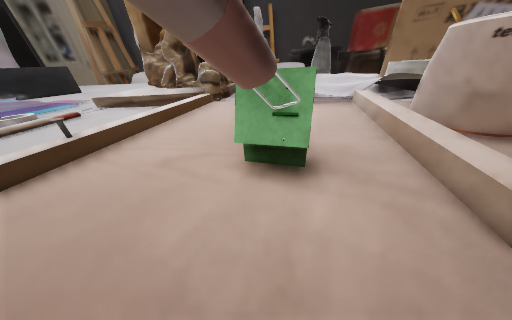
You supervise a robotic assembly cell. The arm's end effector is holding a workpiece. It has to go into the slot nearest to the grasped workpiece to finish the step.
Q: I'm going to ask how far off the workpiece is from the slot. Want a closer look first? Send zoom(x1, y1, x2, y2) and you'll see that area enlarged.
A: zoom(220, 40, 320, 140)
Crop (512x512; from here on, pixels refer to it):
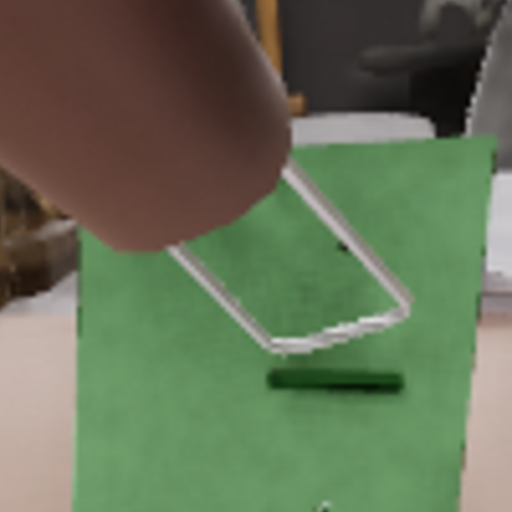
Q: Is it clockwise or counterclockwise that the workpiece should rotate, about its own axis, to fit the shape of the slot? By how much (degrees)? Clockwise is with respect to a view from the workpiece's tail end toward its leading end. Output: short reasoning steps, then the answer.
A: Across its leading end, its midline runs from (283, 353) to (412, 314)
Matched to the slot, that would run from (283, 338) to (412, 331)
So it's rolled about 14° counterclockwise
So: Clockwise, 14°
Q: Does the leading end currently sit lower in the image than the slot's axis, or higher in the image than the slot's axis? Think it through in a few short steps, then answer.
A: Leading end at (345, 334), slot at (333, 381)
Gap along the axis ≈ 14.4 mm
Pushed straight in, it lands at (356, 361)
Its miss has a component of 19.1 px up in the image
Scale that way ≈ 10.16 px/mm
Offset = 19.1 / 10.16 = 1.9 mm
So: Higher
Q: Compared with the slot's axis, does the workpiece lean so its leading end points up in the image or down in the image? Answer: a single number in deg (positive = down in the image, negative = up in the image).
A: 8
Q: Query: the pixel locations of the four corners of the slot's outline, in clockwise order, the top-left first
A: (267, 369), (404, 371), (402, 393), (266, 390)
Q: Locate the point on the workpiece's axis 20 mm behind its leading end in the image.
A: (251, 233)
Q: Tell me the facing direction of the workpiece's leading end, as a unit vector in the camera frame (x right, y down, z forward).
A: [0.47, 0.02, 0.88]
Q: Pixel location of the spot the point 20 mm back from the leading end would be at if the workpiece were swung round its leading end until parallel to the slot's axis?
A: (320, 273)
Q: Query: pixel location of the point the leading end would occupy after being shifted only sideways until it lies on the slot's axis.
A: (318, 359)
